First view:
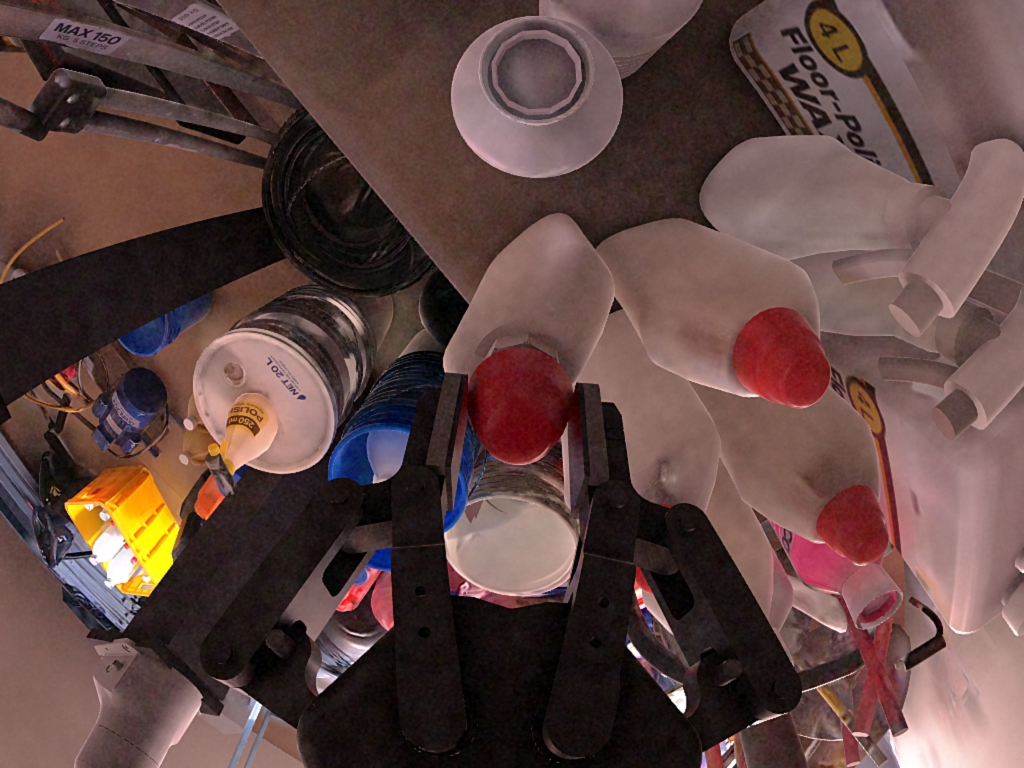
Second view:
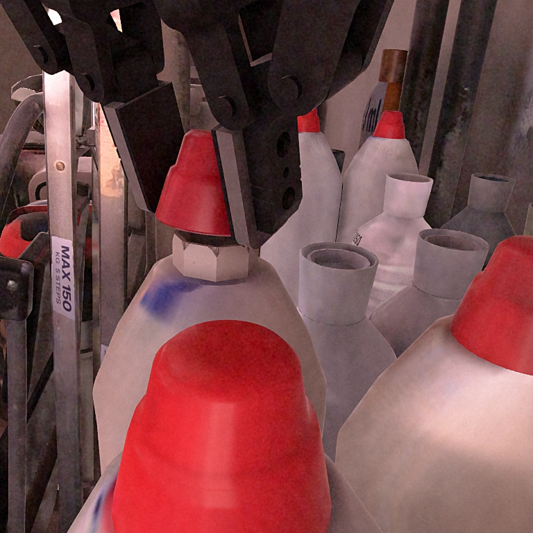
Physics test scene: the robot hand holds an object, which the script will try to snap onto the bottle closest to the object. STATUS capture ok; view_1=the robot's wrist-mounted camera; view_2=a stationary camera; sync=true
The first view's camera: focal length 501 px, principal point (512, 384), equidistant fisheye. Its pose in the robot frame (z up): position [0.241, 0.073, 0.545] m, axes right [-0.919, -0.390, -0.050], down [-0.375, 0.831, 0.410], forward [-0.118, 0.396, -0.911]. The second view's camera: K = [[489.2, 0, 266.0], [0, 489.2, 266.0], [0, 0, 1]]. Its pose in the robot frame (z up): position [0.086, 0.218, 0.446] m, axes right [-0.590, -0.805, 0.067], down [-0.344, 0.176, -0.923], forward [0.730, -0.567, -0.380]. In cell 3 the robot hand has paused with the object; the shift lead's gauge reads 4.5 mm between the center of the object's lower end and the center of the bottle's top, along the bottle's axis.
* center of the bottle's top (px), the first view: (520, 382)
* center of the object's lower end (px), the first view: (519, 399)
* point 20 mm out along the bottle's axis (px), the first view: (518, 410)
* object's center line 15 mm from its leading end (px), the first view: (519, 416)
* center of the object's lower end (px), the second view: (210, 222)
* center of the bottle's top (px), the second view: (216, 232)
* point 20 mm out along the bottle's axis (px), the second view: (218, 173)
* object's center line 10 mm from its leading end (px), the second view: (213, 191)
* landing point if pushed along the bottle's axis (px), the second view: (209, 235)
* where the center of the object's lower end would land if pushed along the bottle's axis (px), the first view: (520, 393)

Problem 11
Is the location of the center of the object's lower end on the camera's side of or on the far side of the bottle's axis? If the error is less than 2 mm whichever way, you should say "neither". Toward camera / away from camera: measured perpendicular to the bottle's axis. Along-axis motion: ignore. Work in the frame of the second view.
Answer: camera's side

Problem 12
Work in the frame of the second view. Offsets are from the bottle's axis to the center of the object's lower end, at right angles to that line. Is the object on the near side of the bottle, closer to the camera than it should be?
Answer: Yes

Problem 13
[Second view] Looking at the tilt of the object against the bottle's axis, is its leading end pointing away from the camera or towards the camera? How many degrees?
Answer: 4.3° towards

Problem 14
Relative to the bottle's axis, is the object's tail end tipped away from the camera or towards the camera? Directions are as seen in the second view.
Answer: away
